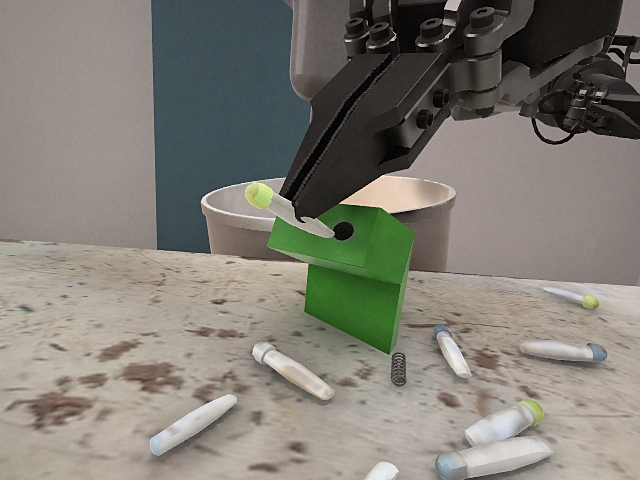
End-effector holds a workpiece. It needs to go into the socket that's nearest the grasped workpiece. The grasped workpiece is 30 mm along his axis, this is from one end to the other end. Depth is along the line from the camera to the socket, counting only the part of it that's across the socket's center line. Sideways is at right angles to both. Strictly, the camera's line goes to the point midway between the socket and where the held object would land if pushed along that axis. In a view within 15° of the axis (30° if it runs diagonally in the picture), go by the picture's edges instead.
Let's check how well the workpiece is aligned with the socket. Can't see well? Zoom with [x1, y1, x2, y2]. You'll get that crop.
[250, 150, 390, 290]
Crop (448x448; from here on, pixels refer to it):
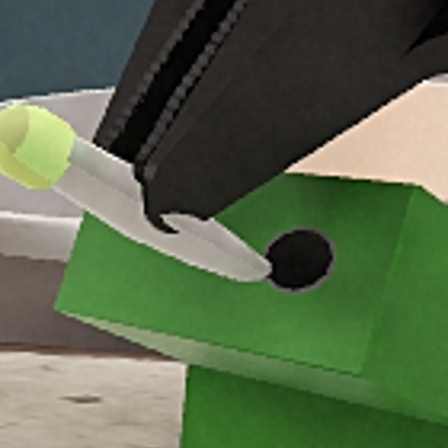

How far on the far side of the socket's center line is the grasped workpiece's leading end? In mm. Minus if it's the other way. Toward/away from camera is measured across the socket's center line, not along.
+0.9

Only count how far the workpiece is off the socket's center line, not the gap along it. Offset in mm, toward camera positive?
-0.9 mm

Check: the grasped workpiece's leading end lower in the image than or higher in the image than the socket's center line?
lower

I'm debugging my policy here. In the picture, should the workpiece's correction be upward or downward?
Upward

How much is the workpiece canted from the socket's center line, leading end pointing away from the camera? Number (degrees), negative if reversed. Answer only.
-5

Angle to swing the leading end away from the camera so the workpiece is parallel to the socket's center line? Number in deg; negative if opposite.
+5

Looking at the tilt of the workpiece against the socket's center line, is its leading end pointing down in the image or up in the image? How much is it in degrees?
down, 2 degrees
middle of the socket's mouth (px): (297, 259)
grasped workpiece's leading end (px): (252, 271)
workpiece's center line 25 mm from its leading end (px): (48, 152)
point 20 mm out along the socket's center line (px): (158, 181)
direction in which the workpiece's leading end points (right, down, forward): [0.63, 0.35, 0.70]
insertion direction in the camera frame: [0.59, 0.29, 0.75]

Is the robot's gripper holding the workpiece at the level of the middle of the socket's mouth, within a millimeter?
no
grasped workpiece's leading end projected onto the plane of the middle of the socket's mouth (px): (275, 284)
